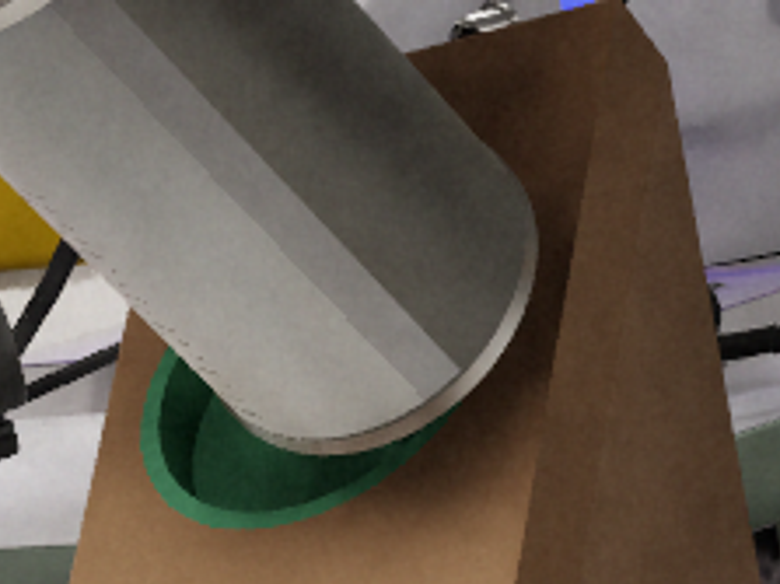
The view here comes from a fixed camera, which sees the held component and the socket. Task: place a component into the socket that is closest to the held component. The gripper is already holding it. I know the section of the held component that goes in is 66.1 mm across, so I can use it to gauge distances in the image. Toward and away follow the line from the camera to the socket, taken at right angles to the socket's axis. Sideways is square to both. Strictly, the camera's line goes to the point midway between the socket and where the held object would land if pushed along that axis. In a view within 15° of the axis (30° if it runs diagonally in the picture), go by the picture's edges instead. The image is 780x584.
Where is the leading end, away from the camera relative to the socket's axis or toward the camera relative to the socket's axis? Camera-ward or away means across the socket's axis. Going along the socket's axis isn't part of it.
Toward
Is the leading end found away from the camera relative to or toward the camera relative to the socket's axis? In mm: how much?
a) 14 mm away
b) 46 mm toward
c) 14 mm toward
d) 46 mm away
c
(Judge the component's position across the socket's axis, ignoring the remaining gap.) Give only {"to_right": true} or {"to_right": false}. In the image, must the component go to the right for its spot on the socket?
{"to_right": false}
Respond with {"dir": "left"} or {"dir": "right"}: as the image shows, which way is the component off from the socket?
{"dir": "right"}
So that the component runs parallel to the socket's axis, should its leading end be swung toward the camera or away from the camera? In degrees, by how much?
Toward, 10°
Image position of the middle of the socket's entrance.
(319, 362)
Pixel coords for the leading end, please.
(371, 291)
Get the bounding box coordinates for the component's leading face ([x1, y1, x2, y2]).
[207, 130, 537, 455]
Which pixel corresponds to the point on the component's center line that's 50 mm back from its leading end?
(238, 151)
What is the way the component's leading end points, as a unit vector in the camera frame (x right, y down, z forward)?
[0.47, 0.43, 0.77]
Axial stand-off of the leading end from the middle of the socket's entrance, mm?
17 mm
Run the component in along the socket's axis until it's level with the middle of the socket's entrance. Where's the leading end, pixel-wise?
(416, 348)
